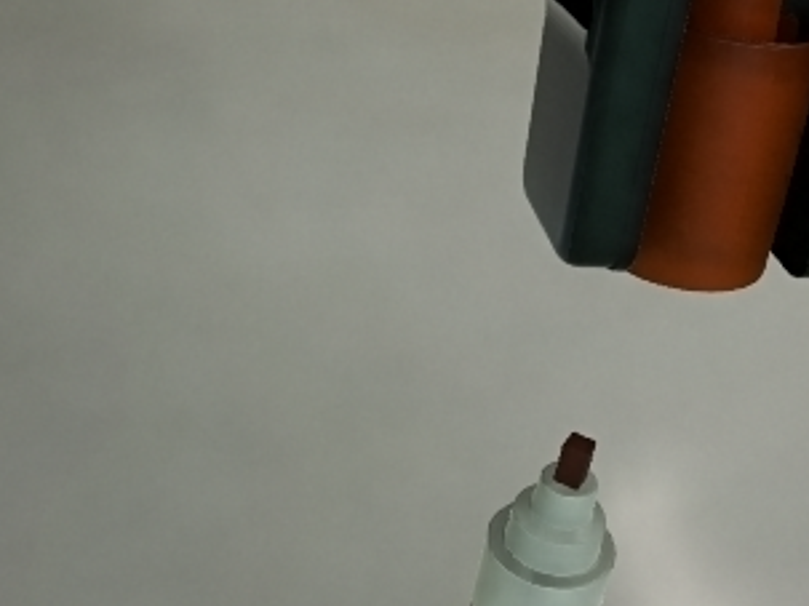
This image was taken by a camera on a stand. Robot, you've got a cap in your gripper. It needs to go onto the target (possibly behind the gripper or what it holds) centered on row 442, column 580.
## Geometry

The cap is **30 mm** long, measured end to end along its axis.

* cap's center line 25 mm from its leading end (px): (727, 24)
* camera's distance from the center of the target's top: 14.7 cm
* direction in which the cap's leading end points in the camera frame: [-0.17, 0.89, 0.43]
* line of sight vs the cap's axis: 66.5 deg
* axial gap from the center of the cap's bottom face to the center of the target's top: 34 mm
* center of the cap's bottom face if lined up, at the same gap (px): (646, 208)
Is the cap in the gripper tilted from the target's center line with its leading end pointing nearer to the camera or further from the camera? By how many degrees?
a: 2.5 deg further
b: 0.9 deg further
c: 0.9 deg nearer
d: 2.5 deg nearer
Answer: d
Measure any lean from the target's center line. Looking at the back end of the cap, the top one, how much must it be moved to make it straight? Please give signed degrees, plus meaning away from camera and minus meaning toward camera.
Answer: -2.5°
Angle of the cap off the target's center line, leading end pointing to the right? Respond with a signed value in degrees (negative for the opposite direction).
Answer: 5.1
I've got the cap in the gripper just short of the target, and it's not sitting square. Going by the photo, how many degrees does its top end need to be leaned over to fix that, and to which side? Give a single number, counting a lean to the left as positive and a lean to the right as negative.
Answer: -5.1°
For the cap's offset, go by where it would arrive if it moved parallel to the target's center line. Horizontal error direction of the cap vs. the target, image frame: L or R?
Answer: R
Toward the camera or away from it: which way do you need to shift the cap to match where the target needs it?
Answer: Away
